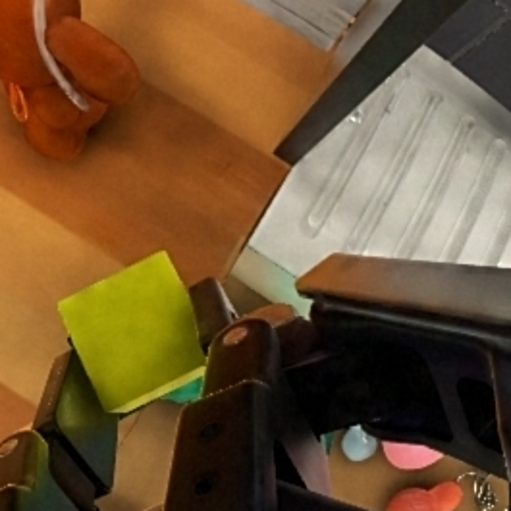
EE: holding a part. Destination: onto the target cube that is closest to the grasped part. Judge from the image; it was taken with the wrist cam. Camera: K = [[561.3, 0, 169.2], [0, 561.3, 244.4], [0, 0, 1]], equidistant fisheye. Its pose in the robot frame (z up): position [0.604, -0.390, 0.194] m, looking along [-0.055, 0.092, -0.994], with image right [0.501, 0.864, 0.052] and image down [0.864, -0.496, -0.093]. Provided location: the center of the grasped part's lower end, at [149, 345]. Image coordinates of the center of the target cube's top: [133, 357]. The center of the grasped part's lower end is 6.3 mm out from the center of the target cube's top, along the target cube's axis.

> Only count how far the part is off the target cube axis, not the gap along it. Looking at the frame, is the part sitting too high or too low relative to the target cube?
Too high
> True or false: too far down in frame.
False
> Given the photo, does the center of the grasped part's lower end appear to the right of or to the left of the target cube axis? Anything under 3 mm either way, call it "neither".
right
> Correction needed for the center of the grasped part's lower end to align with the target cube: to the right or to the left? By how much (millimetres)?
4.6 mm left
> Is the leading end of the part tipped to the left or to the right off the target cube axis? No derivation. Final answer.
right
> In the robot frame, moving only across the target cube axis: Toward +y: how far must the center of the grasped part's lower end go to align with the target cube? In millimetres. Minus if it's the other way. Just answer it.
-6.1
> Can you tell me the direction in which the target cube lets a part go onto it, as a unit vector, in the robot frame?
[0.00, 0.00, -1.00]
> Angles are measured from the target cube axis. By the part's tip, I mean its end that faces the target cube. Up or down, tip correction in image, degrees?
Up 12°
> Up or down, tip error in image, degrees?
Down 12°
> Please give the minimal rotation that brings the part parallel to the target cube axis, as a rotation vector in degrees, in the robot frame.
[0, 14, 0]
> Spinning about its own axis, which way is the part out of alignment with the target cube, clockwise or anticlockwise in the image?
It's out clockwise.
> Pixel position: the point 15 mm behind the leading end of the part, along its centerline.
[142, 338]
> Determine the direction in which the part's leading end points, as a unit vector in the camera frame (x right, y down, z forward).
[0.08, 0.29, 0.95]
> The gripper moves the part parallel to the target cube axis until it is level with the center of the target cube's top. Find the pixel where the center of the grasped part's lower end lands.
[149, 343]
